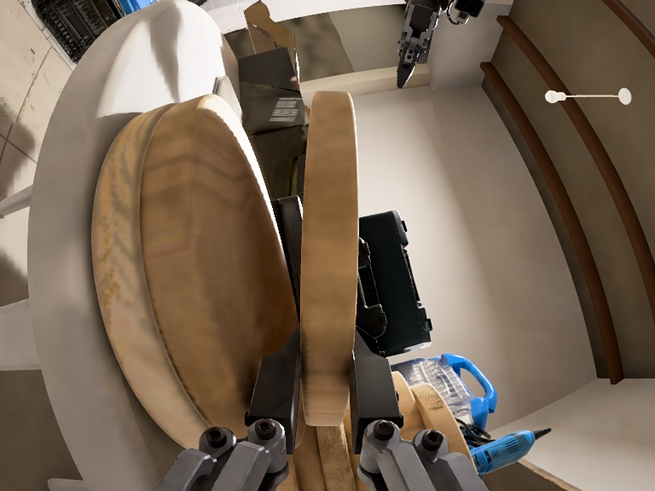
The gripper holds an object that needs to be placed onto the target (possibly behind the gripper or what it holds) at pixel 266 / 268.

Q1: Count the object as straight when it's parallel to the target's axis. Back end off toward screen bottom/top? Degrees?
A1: Toward screen bottom, 15°

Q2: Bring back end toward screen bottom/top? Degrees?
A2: Toward screen top, 15°

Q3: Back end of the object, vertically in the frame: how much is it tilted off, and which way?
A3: 15°, down

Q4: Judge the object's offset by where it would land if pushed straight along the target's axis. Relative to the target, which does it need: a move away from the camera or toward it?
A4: toward

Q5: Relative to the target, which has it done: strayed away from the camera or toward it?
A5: away

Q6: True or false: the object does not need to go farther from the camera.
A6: True
